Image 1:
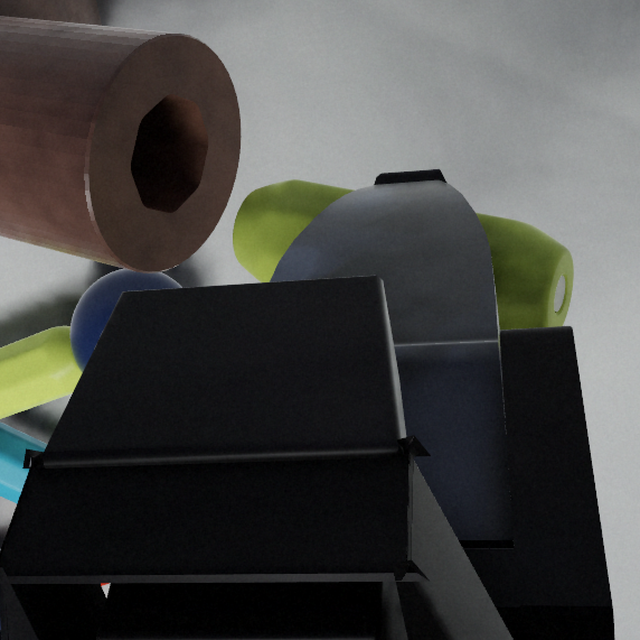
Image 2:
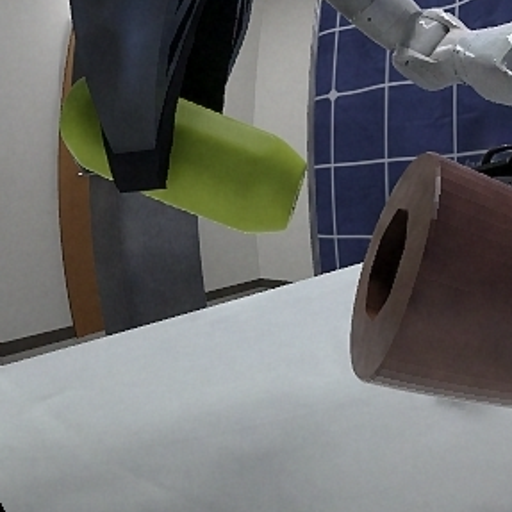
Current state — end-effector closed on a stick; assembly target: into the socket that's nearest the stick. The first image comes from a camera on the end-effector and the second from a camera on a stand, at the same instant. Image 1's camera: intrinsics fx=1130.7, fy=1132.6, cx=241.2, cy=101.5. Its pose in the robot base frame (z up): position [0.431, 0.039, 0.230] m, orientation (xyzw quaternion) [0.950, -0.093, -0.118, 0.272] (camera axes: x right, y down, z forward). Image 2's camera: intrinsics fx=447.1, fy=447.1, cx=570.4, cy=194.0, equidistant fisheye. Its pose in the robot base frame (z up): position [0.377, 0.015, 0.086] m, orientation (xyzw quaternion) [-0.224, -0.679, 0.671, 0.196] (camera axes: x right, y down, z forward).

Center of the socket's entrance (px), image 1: (171, 154)
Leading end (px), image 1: (252, 227)
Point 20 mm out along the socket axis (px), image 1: (264, 170)
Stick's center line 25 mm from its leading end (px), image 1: (388, 256)
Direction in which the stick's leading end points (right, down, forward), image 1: [-0.84, -0.12, 0.53]
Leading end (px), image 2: (297, 197)
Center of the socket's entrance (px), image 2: (384, 262)
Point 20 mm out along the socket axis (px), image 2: (278, 223)
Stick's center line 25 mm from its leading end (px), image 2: (180, 153)
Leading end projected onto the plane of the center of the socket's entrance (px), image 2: (385, 231)
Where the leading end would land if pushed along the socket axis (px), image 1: (167, 209)
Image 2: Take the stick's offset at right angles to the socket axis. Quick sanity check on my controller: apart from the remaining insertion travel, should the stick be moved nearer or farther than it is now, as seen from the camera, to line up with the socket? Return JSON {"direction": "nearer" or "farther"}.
{"direction": "nearer"}
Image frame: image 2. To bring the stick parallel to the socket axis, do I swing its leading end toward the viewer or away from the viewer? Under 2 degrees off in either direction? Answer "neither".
Away
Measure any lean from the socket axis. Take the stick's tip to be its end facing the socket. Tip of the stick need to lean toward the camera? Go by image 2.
No
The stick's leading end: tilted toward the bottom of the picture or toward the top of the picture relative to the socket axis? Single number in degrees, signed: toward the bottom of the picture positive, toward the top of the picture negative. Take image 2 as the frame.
-2.5
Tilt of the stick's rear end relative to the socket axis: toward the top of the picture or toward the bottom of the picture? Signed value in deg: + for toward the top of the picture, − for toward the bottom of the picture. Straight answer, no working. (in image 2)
-2.5
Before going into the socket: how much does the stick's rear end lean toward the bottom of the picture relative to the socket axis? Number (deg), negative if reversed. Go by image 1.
0.2
